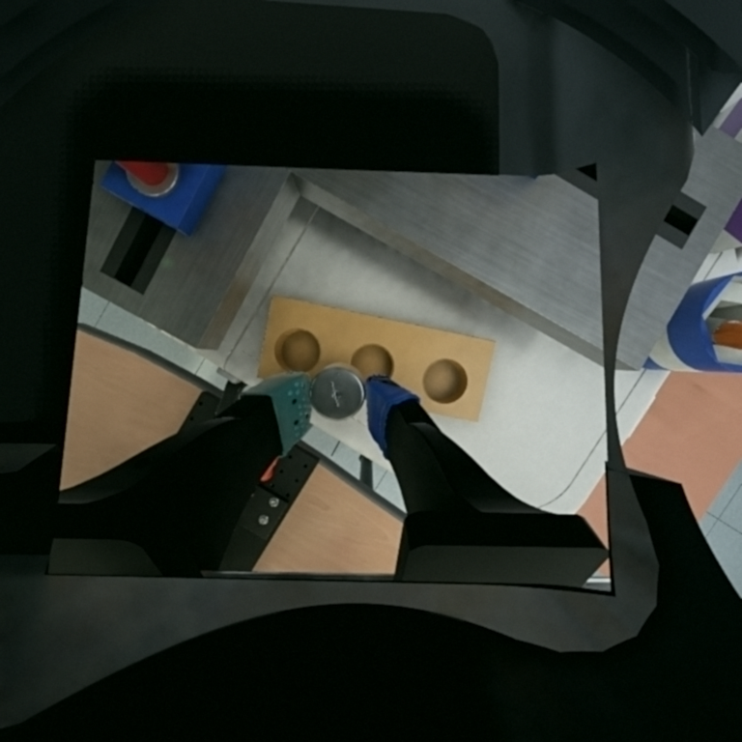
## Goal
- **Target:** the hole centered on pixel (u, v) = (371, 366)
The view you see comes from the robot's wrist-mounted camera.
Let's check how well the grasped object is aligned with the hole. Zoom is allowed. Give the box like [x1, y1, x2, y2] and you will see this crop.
[240, 310, 430, 500]
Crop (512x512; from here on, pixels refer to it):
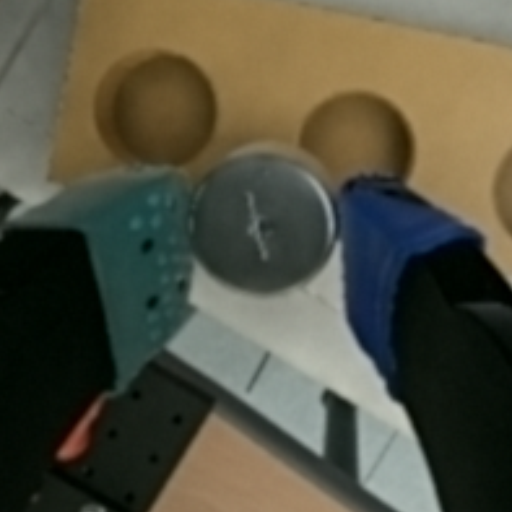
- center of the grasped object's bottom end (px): (271, 207)
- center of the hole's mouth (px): (355, 151)
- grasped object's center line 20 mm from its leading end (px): (258, 235)
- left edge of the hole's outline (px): (293, 151)
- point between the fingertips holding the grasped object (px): (269, 202)
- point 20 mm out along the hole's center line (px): (356, 153)
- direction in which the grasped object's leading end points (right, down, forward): [-0.01, -0.15, 0.99]
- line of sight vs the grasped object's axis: 14 degrees
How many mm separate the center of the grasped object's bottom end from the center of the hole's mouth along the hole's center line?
Hard to tell when looking along the axis: roughly 7 to 22 mm. A side view would help.
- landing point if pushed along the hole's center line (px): (280, 198)
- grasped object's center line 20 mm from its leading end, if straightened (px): (257, 220)
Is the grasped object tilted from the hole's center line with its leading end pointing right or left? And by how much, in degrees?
0 degrees
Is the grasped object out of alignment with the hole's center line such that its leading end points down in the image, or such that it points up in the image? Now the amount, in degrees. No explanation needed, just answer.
up, 6 degrees
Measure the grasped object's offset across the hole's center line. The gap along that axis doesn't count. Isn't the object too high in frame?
No
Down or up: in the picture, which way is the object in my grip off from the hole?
down
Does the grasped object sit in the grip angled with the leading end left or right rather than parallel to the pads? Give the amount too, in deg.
0 degrees
